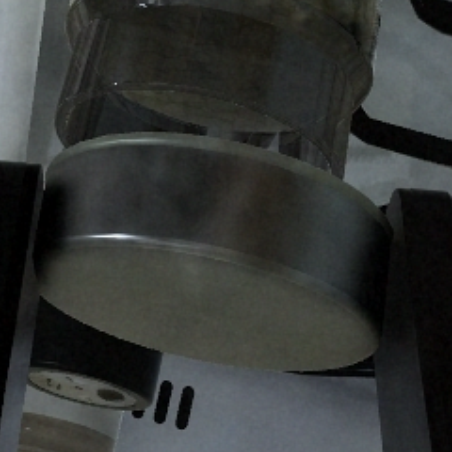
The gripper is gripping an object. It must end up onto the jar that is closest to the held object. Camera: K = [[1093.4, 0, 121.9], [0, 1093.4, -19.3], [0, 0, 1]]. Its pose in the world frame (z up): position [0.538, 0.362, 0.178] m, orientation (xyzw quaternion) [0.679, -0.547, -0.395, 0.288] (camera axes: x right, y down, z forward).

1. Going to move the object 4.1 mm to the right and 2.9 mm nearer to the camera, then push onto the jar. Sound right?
No. That move goes the wrong way. Shift the object 4.1 mm to the left and 2.9 mm nearer to the camera. Then push it straight on.
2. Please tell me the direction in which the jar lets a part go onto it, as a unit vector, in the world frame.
[0.00, 0.00, -1.00]
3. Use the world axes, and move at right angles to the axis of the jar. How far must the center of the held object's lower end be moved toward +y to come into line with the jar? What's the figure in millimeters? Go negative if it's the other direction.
4.3
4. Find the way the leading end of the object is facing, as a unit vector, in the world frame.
[-0.01, 0.01, -1.00]
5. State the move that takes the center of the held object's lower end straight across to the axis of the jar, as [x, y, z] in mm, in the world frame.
[2.5, 4.3, 0.0]
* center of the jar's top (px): (194, 157)
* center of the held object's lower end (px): (216, 211)
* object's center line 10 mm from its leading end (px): (202, 285)
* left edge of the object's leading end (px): (46, 175)
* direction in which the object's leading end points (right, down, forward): [0.21, -0.82, 0.53]
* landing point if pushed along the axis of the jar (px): (223, 171)
